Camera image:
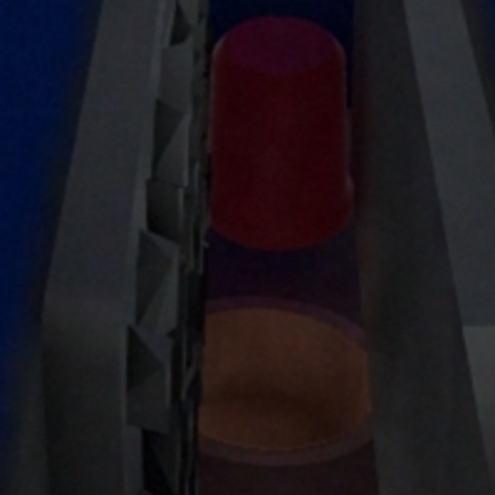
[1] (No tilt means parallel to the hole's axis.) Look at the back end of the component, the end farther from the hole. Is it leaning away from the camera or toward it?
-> Toward it
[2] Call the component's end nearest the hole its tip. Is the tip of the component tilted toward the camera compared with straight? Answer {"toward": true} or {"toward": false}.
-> {"toward": false}
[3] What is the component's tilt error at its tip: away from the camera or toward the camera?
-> The tip is off by 4.7° away from the camera.
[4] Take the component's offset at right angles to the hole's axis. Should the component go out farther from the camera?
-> No
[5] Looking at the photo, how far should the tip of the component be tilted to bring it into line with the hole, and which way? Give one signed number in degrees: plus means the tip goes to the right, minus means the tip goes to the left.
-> -3.3°
